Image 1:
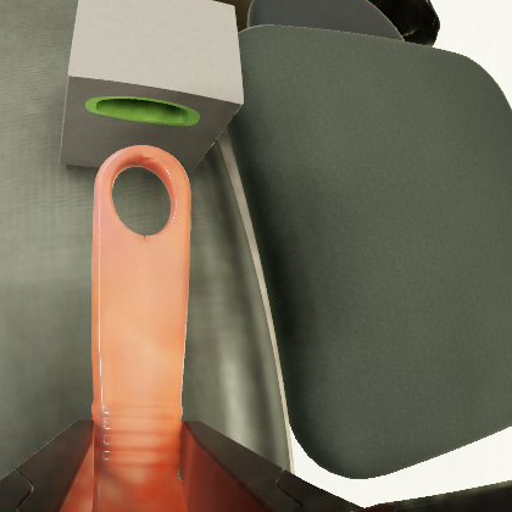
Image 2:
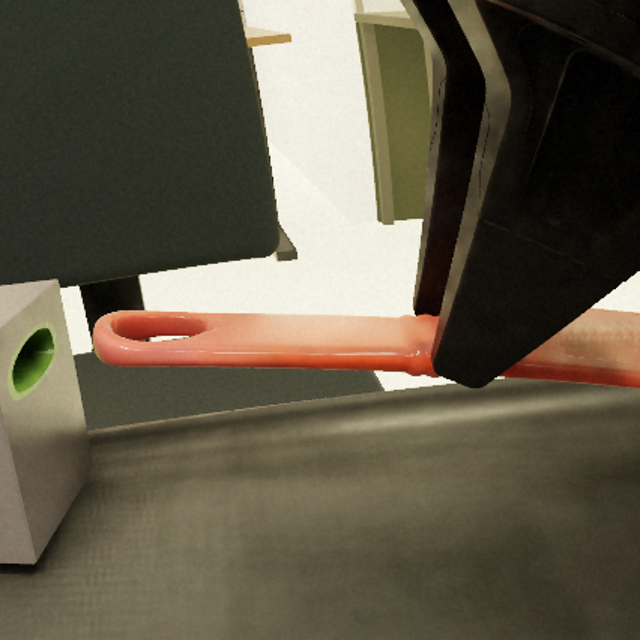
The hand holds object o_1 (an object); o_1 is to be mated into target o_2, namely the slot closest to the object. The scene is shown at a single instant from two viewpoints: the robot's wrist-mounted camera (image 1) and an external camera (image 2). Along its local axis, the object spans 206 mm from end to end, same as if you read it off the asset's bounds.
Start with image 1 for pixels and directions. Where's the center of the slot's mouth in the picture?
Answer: (143, 110)
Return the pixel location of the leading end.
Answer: (143, 148)
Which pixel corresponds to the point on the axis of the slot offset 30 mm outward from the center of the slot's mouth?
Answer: (139, 208)
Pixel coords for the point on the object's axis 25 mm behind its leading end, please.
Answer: (144, 241)
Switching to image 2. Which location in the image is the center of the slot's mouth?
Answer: (34, 358)
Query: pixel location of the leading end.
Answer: (94, 337)
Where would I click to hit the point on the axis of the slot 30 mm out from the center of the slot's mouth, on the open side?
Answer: (168, 349)
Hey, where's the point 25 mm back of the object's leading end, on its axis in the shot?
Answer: (213, 335)
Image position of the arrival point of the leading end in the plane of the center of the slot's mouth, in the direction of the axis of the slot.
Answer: (30, 342)
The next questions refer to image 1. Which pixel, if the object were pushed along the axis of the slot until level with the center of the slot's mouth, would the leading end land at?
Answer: (144, 102)
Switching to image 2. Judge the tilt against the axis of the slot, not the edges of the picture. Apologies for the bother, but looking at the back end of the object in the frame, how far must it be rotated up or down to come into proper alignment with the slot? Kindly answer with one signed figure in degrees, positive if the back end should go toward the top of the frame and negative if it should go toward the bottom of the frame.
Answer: +3°
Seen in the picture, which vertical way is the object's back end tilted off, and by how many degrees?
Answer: Down, 3°
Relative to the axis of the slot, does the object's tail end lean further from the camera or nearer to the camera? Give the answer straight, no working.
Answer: Further
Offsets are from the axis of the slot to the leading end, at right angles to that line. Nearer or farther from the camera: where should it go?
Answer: farther
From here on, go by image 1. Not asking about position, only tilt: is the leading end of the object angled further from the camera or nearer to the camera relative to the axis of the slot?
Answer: Nearer
